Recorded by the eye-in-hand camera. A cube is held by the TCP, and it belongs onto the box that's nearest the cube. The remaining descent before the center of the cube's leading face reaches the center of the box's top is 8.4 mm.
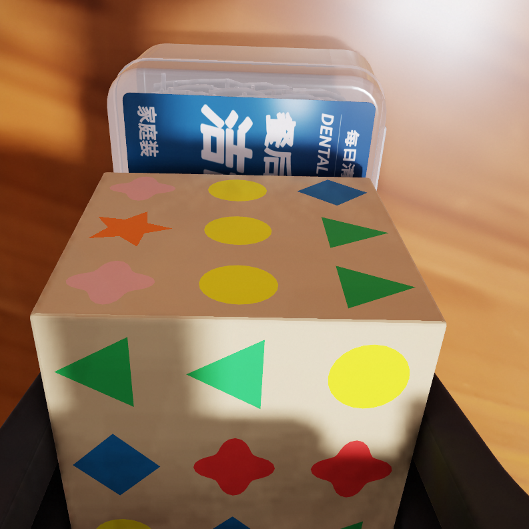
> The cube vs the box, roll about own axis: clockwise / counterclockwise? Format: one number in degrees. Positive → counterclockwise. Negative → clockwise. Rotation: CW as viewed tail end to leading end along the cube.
0
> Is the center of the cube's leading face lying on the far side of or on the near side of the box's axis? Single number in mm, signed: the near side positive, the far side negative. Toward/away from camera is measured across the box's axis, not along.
-1
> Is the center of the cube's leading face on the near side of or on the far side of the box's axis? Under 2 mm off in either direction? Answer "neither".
neither
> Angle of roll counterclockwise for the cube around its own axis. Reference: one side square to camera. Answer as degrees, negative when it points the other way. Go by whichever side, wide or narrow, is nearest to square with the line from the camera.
-1
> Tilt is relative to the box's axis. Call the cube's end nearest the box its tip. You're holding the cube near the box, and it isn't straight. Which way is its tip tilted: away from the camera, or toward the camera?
away
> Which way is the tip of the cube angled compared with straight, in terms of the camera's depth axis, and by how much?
Away from the camera, 2°
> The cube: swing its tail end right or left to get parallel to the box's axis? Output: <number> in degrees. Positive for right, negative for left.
-5
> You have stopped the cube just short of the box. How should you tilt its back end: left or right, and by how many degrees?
Left, 5°
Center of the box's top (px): [239, 270]
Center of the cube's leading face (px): [234, 289]
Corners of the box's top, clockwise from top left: [100, 68], [392, 79], [339, 416], [134, 400]
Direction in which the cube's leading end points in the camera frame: [0.00, -0.56, 0.83]
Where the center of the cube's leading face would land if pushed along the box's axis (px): [237, 272]
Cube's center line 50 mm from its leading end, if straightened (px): [205, 446]
